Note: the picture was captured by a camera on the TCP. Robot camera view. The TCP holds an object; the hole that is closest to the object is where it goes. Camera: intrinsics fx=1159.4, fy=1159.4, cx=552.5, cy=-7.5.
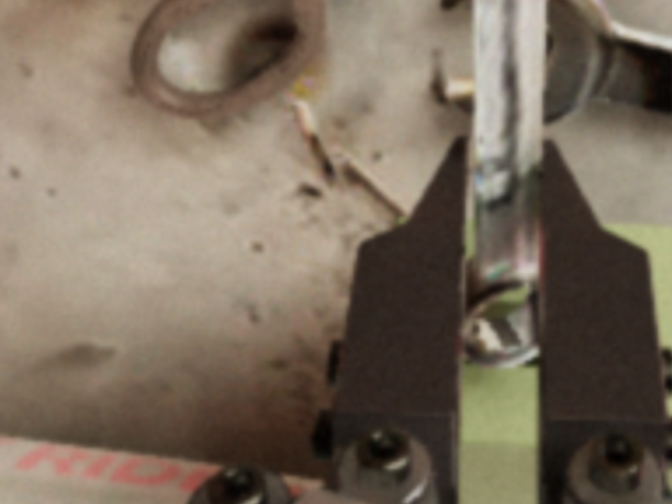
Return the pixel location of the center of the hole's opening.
[509, 332]
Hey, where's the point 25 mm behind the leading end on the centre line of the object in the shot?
[503, 219]
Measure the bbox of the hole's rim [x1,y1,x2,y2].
[440, 299, 575, 367]
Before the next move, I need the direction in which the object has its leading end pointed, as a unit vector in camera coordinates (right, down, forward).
[-0.01, 0.90, 0.43]
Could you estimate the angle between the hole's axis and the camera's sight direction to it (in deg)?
24
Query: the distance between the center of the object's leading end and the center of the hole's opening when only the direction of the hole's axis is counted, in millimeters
8
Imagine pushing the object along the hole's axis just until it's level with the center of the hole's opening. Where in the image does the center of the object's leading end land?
[505, 372]
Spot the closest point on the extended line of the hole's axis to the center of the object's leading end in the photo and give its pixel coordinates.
[509, 310]
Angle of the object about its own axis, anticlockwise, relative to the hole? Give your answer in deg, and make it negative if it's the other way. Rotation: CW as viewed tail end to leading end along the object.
23
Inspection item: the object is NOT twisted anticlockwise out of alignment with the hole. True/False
False
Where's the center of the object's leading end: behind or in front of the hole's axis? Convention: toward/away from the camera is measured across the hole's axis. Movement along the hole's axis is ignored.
in front
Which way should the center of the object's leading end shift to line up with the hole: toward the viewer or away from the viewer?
away
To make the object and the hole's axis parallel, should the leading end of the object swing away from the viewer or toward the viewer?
away
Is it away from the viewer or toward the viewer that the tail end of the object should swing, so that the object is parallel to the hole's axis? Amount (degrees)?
24° toward
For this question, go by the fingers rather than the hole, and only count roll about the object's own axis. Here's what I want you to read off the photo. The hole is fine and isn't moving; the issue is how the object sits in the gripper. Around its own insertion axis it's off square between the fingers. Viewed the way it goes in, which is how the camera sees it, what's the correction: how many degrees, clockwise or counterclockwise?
22 degrees clockwise
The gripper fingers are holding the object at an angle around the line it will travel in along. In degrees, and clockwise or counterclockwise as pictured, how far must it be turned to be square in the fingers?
22 degrees, clockwise
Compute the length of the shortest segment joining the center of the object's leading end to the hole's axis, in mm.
7
